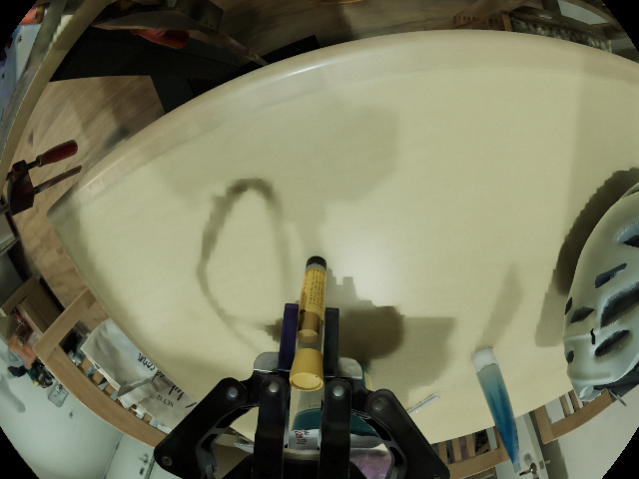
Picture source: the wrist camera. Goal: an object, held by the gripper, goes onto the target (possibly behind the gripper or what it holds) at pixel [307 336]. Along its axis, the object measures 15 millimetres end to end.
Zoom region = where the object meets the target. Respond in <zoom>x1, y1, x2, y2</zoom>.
<zoom>240, 300, 340, 400</zoom>
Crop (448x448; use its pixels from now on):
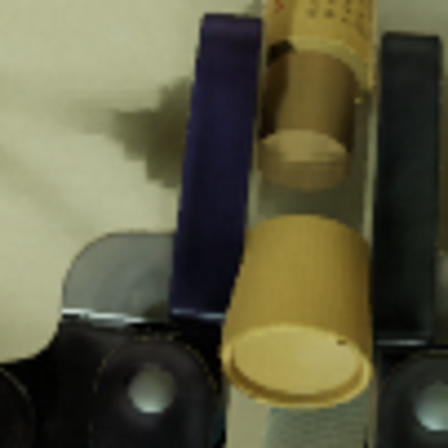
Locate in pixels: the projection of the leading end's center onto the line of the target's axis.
x=290, y=255
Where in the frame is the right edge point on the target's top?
x=351, y=167
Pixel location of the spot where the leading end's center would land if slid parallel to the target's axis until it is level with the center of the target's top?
x=315, y=164
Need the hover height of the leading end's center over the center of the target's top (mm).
13
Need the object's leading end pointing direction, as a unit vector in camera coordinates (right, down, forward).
[0.03, -0.40, 0.92]
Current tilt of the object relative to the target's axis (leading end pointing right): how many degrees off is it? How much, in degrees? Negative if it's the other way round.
-1.2
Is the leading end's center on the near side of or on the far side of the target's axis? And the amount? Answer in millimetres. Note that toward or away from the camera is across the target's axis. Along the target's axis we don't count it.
0 mm
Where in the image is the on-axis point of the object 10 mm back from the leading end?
x=298, y=330
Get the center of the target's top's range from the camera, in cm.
13.6 cm
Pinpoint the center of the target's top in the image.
x=302, y=161
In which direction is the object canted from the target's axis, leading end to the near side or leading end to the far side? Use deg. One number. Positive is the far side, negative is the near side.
6.8
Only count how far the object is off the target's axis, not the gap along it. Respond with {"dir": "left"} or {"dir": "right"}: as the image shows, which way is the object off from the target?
{"dir": "right"}
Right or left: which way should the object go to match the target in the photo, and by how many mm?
Left, 2 mm
